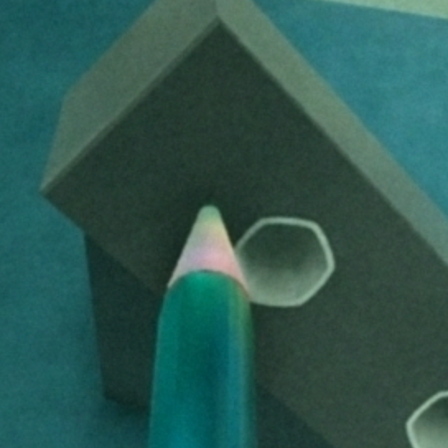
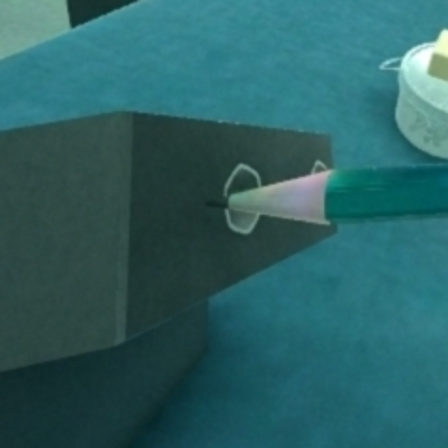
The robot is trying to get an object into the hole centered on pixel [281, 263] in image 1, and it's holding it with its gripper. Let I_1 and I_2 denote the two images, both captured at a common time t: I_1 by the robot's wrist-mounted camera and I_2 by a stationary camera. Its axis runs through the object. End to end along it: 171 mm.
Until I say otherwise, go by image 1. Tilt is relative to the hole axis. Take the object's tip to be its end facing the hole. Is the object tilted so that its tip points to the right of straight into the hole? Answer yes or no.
yes
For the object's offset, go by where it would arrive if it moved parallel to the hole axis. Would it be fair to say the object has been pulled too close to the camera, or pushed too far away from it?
pulled
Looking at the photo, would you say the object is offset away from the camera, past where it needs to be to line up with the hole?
No
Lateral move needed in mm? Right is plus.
6 mm
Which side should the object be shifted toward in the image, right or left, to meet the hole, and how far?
Right, 6 mm
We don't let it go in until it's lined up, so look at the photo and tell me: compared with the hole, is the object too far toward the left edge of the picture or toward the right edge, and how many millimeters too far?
Toward the left edge, 6 mm
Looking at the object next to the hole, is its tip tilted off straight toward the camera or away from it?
Its tip is tilted off toward the camera.
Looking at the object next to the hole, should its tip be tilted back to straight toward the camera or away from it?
Its tip should be tilted back away from the camera.
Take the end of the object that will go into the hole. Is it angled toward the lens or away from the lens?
Toward the lens
